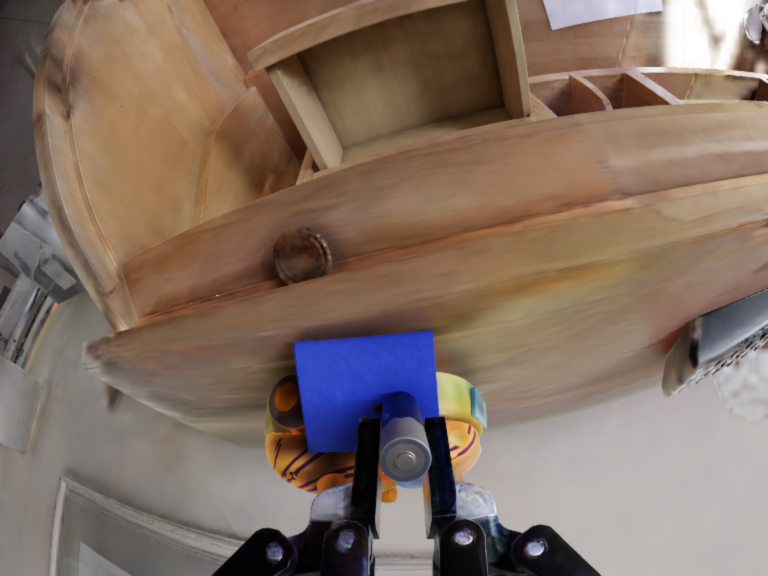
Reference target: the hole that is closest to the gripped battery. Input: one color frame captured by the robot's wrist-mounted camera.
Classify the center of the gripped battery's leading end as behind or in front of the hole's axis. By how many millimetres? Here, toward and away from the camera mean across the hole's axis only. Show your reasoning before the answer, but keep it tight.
Leading end at (400, 407), hole at (401, 416)
Gap along the axis ≈ 2.0 mm
Pushed straight in, it lands at (400, 405)
Its miss has a component of 10.5 px toward the viewer
Scale that way ≈ 2.27 px/mm
Offset = 10.5 / 2.27 = 4.6 mm
=> In front, 4.6 mm
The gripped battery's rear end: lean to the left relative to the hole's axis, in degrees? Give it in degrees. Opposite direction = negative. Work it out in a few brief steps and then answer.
Leading end at (400, 407)
50 mm back along its center line: (405, 462)
If it were straight, that would be at (404, 464)
The difference has a component of 1.3 px to the right
At about 3.82 px/mm, that's 1.3 / 3.82 = 0.3 mm
Its rear end leans asin(0.3 / 50) = 0° that way
=> 0
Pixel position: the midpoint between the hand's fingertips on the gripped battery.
(402, 434)
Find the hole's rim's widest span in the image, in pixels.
39 px
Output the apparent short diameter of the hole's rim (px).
36 px
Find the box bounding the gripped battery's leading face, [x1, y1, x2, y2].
[382, 390, 417, 423]
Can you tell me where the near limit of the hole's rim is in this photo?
(400, 398)
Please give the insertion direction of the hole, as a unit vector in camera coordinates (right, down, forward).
[0.03, 0.03, 1.00]
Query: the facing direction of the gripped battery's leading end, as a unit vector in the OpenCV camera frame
[0.02, 0.05, 1.00]
